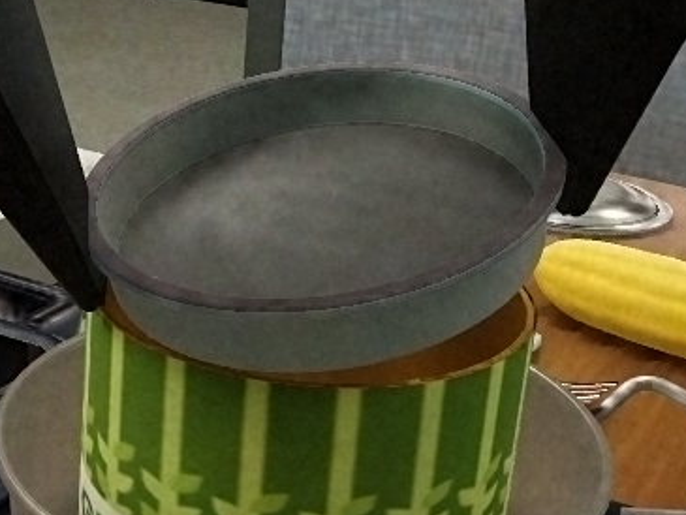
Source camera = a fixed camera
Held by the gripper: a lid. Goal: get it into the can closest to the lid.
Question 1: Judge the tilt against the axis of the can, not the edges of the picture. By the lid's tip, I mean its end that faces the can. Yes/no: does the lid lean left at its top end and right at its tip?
yes

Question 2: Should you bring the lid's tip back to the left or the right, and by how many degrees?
The left, 11°

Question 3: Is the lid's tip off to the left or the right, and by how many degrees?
The right, 11°

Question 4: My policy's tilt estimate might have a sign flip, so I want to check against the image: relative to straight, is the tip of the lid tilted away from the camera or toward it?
The tip is tilted away from the camera.

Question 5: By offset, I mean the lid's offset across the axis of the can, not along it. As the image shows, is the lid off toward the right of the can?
Yes

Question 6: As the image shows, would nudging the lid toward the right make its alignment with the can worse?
Yes

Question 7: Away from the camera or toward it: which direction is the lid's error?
Toward the camera.
